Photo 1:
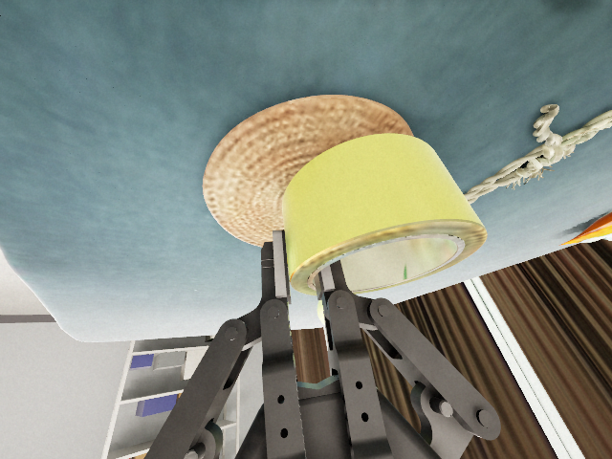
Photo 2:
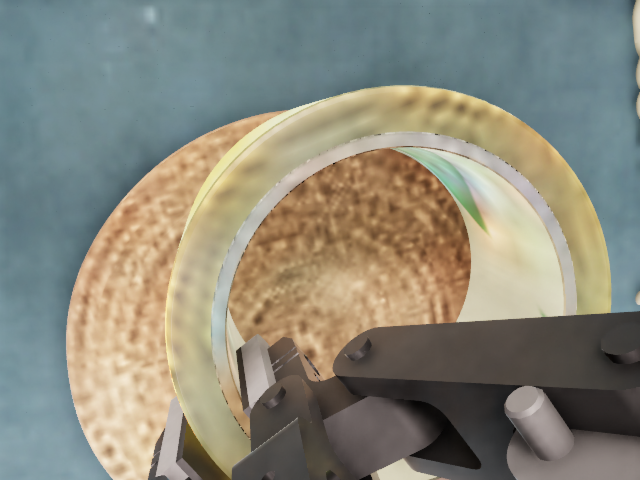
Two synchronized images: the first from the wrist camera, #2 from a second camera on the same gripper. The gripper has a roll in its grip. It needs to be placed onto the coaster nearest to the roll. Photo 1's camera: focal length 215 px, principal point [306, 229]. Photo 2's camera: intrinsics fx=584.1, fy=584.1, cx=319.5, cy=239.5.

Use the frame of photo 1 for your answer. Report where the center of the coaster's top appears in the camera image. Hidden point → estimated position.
[315, 204]
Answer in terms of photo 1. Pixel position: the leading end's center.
[356, 200]
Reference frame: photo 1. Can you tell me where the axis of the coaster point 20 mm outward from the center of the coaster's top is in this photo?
[319, 226]
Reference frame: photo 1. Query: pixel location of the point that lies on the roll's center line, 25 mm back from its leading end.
[367, 232]
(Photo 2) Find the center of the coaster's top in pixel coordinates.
[316, 351]
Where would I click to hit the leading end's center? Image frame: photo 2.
[351, 271]
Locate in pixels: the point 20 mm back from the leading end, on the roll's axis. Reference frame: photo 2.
[368, 289]
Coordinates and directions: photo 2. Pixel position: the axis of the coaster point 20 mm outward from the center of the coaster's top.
[326, 375]
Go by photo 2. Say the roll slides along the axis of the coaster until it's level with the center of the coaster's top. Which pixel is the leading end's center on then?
[342, 262]
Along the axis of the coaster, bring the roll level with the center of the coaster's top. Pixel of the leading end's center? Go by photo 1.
[351, 184]
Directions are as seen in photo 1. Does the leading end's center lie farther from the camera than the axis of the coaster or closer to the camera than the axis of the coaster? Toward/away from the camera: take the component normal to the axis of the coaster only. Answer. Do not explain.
Closer
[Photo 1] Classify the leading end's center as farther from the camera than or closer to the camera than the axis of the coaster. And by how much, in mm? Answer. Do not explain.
10.8 mm closer
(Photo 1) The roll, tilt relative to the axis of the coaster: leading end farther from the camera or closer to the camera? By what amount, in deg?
1.5 degrees closer
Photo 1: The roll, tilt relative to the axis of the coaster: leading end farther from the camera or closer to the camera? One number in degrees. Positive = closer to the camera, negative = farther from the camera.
+1.5
